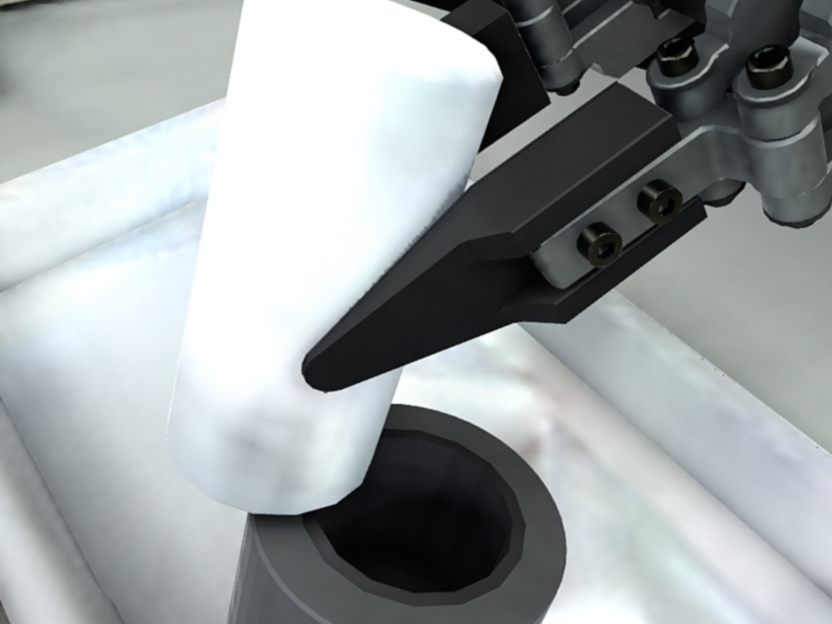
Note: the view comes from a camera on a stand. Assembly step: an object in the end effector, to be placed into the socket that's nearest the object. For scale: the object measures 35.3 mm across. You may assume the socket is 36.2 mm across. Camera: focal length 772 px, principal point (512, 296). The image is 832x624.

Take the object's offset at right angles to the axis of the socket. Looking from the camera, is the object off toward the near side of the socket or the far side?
Far side

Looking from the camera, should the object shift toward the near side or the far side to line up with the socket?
Near side

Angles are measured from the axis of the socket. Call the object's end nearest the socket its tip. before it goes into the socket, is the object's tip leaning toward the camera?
yes

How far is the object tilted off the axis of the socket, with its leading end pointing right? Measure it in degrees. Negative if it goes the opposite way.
-2

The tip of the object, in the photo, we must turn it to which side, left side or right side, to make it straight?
right
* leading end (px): (270, 448)
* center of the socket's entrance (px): (417, 507)
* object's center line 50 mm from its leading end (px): (335, 202)
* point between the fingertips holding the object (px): (282, 311)
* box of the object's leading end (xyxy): [167, 387, 363, 521]
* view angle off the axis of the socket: 45°
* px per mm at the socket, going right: 5.4
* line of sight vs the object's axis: 48°
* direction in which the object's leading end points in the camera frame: [-0.33, 0.83, 0.44]
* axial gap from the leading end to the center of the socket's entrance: 0.0024 m
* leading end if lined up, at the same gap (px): (420, 498)
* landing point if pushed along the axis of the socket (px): (268, 458)
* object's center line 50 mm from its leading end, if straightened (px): (320, 203)
